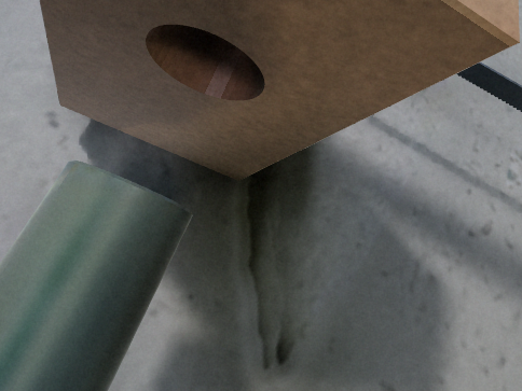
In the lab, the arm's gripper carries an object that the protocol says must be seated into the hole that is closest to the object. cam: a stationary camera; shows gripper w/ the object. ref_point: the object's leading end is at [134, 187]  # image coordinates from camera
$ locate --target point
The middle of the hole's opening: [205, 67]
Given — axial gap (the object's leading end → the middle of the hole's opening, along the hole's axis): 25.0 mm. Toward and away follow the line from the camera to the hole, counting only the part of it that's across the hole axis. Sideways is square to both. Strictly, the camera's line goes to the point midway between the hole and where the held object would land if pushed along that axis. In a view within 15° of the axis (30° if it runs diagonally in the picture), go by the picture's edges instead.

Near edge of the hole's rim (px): [221, 37]
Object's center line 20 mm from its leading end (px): [67, 303]
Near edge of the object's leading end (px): [135, 182]
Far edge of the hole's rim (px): [193, 89]
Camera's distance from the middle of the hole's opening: 8.1 cm
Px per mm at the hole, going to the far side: 2.3
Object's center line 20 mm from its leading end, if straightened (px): [72, 306]
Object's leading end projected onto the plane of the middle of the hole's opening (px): [190, 79]
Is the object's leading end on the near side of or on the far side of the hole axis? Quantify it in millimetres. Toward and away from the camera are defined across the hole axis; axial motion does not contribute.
Far side, 8.6 mm
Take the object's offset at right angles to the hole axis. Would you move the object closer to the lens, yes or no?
Yes
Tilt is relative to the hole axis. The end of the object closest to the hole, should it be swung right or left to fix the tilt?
It should be swung left.
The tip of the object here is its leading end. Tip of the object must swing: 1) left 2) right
1
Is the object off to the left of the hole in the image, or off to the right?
It's off to the left.
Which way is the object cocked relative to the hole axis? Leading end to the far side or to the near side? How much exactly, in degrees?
Near side, 5 degrees
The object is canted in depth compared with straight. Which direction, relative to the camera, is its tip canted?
Toward the camera
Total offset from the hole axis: 8.7 mm
